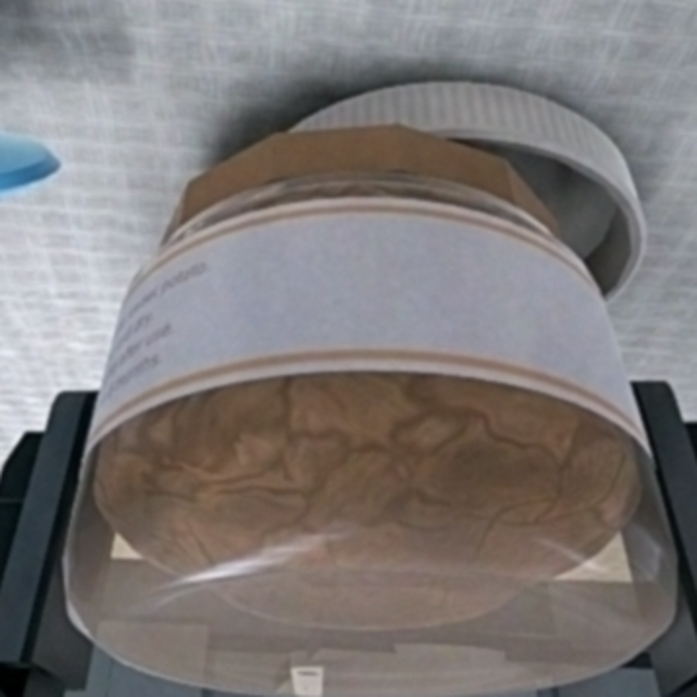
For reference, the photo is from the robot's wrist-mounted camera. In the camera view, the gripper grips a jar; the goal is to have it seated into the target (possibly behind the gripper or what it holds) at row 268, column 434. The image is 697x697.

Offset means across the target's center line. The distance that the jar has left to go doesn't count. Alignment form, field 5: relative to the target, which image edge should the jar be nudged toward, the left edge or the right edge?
Right edge
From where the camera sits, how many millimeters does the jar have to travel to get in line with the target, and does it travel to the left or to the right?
15.3 mm, to the right
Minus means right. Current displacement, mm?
15.3 mm
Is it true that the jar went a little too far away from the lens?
No
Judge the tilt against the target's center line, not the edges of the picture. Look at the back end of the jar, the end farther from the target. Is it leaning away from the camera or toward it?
Toward it
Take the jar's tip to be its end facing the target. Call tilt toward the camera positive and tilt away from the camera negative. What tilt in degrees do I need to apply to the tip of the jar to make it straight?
+3°
